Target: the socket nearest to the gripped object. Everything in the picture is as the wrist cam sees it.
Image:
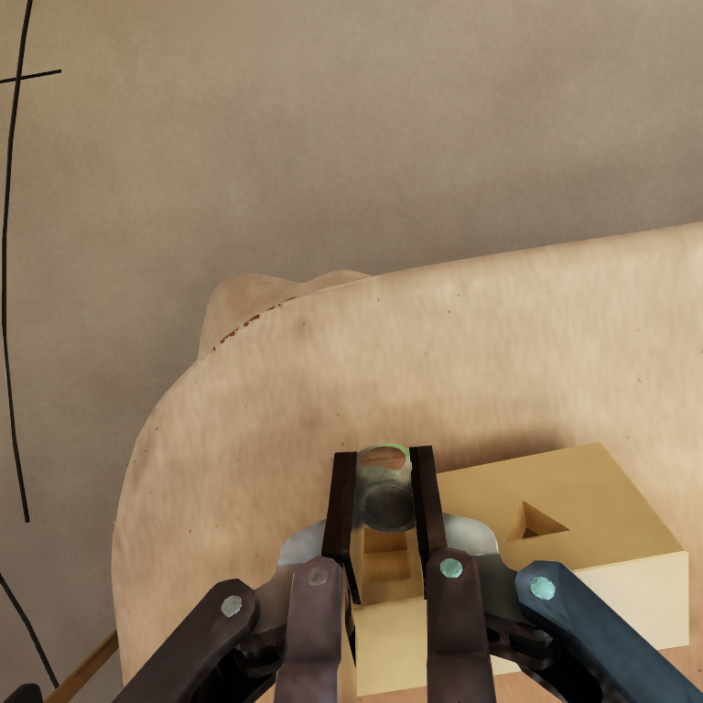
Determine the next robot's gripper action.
Move the gripped object 9.6 mm left and 2.1 mm away from the camera. Then slide it straight in.
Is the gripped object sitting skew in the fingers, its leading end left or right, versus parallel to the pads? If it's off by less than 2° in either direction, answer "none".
right
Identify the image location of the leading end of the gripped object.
(393, 512)
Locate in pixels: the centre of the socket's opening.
(372, 552)
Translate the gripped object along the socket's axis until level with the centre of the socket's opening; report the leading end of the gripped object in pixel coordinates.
(403, 548)
